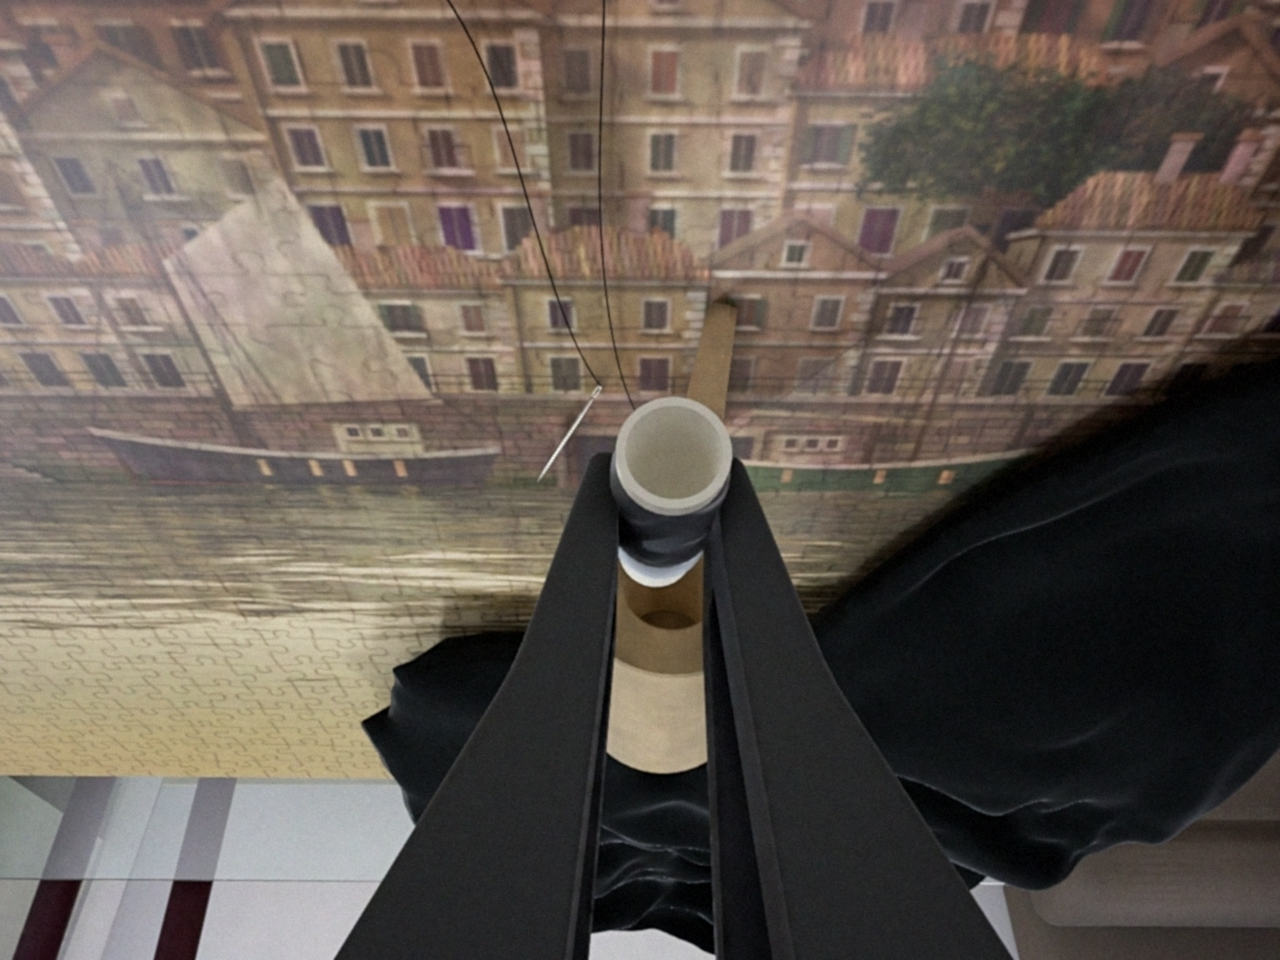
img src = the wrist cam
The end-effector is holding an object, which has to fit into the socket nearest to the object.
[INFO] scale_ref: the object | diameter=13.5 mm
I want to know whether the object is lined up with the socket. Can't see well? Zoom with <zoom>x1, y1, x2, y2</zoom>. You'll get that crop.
<zoom>470, 220, 930, 680</zoom>
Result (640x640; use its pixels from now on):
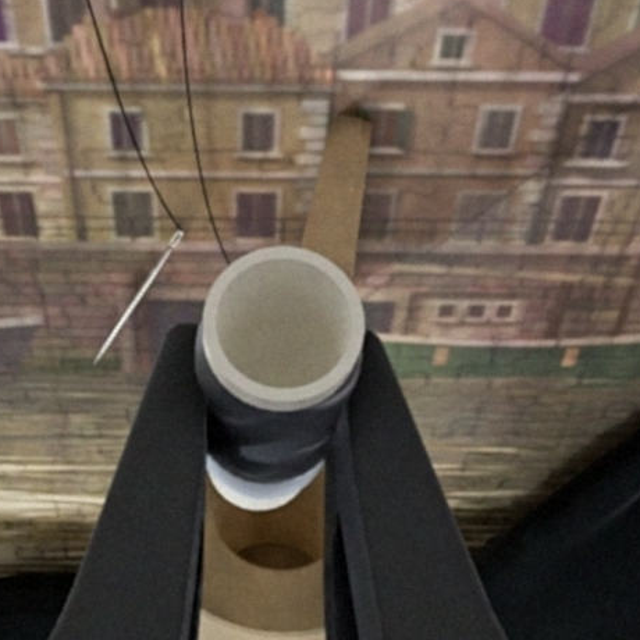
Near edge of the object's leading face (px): x=254, y=509
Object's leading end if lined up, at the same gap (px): x=283, y=466
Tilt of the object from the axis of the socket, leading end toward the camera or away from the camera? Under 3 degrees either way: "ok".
Away
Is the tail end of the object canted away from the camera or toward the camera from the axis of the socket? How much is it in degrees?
Toward, 24 degrees
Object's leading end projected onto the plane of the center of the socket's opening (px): x=256, y=503
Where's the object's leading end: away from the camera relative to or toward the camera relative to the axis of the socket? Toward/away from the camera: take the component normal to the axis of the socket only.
Away
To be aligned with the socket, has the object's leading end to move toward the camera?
Yes
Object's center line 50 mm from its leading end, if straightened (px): x=279, y=106
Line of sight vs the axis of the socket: 32 degrees
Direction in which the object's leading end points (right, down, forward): [-0.02, 0.26, 0.97]
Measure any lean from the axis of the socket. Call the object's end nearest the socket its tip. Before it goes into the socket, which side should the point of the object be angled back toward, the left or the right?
It should be angled back toward the right.
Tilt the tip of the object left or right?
Right
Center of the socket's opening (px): x=279, y=511
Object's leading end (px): x=258, y=458
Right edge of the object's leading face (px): x=310, y=462
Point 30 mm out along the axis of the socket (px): x=293, y=348
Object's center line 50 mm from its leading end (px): x=282, y=331
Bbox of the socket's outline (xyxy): [212, 456, 346, 570]
